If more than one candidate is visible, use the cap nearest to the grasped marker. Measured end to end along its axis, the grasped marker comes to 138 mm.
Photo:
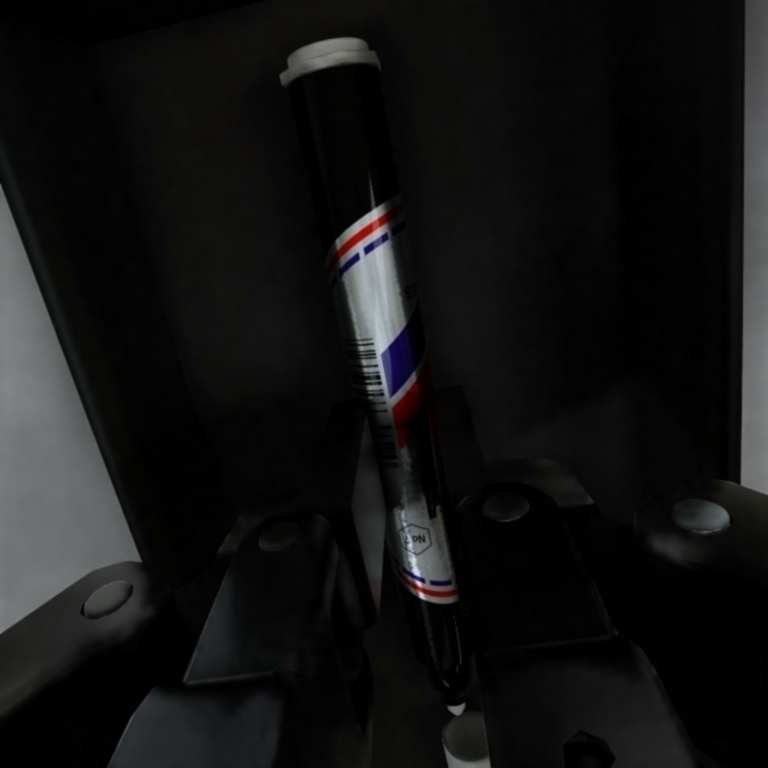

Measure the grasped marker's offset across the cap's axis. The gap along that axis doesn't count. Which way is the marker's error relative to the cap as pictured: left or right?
Left
